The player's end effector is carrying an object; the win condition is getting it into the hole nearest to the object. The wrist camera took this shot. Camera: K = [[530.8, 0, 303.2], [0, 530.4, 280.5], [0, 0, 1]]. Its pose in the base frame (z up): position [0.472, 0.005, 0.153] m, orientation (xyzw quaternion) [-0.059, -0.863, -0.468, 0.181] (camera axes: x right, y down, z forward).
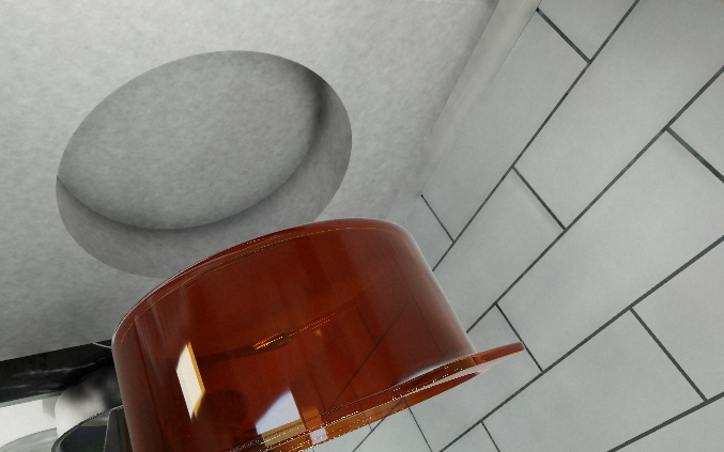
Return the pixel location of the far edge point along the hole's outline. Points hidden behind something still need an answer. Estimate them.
(249, 263)

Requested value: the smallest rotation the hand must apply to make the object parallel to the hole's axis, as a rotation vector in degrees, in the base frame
[12, 1, 0]

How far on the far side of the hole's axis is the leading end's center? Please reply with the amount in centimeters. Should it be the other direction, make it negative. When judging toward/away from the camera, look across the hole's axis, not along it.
0.46

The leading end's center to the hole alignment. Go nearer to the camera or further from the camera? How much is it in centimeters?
Nearer, 0.46 cm

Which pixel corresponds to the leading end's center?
(266, 295)

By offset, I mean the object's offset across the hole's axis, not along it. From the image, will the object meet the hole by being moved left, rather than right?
Yes

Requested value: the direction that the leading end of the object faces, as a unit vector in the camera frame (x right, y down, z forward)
[-0.36, -0.88, 0.31]

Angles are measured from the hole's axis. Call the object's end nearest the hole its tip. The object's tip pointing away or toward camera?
toward

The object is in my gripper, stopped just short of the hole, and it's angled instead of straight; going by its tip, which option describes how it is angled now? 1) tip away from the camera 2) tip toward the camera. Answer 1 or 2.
2

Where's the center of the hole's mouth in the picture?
(217, 187)

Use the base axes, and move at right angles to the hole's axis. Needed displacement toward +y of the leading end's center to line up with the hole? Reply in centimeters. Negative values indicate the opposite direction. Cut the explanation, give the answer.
-0.42

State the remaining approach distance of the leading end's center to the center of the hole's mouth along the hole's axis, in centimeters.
3.72 cm

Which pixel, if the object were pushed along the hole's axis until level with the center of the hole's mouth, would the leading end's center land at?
(225, 195)

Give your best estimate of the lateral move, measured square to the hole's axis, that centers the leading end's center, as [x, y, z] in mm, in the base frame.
[2.2, -4.2, 0.0]

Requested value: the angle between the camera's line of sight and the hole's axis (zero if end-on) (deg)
47°

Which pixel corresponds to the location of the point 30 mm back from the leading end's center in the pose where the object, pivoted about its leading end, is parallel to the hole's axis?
(309, 398)

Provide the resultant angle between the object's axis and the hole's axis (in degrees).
12°
